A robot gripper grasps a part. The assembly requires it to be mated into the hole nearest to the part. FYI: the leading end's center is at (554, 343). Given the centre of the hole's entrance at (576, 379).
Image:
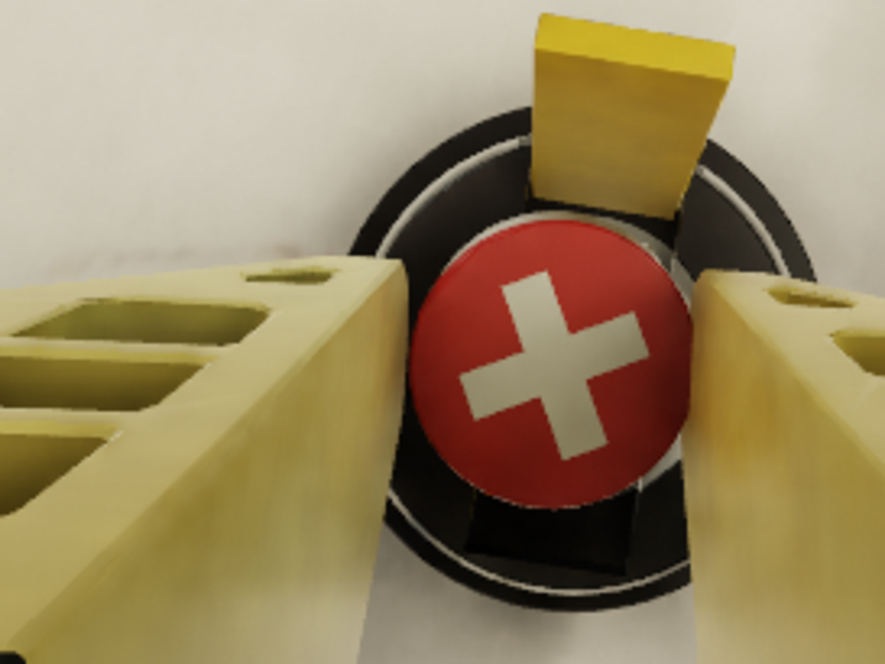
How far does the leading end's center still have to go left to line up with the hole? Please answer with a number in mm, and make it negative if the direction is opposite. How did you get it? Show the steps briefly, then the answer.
Leading end at (554, 343), hole at (576, 379)
Gap along the axis ≈ 12.2 mm
Pushed straight in, it lands at (557, 334)
Its miss has a component of 19.4 px left
Scale that way ≈ 10.76 px/mm
Offset = 19.4 / 10.76 = 1.8 mm
=> -1.8

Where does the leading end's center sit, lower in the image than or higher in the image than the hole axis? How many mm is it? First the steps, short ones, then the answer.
Leading end at (554, 343), hole at (576, 379)
Gap along the axis ≈ 12.2 mm
Pushed straight in, it lands at (557, 334)
Its miss has a component of 45.1 px up in the image
Scale that way ≈ 10.97 px/mm
Offset = 45.1 / 10.97 = 4.1 mm
=> higher, 4.1 mm

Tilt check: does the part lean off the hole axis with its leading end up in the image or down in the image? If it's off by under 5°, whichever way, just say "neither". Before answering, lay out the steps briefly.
Leading end at (554, 343)
10 mm back along its center line: (555, 371)
If it were straight, that would be at (551, 352)
The difference has a component of 19.1 px down in the image
At about 13.8 px/mm, that's 19.1 / 13.8 = 1.4 mm
Its tail end leans asin(1.4 / 10) = 8° that way, so its leading end points up in the image
=> up

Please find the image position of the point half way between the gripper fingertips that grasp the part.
(556, 323)

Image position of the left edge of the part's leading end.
(420, 344)

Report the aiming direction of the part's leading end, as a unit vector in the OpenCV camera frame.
[-0.07, 0.00, 1.00]

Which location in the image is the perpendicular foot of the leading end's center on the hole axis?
(575, 394)
